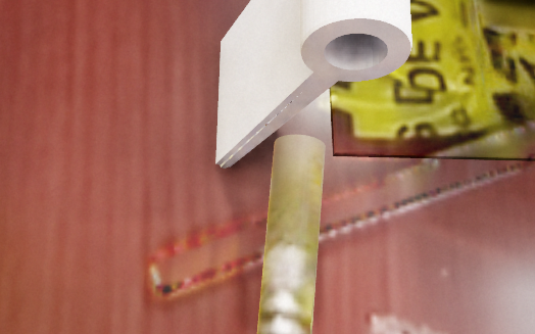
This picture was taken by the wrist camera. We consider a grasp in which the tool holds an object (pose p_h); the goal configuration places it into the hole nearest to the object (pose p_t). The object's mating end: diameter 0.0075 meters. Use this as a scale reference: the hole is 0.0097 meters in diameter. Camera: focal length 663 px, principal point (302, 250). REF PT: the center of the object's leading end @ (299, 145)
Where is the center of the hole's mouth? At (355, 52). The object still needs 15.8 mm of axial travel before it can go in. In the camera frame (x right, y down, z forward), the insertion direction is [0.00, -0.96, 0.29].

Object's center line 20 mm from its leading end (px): (289, 281)
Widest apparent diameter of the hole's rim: 64 px
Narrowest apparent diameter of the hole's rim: 37 px
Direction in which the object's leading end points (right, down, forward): [0.07, -0.97, 0.25]
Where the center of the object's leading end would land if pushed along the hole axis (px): (300, 49)

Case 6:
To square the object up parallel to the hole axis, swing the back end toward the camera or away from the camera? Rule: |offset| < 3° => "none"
none

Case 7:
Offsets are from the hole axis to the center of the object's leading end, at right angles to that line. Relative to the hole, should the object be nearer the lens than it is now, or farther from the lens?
Farther

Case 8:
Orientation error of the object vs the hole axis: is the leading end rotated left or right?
Right
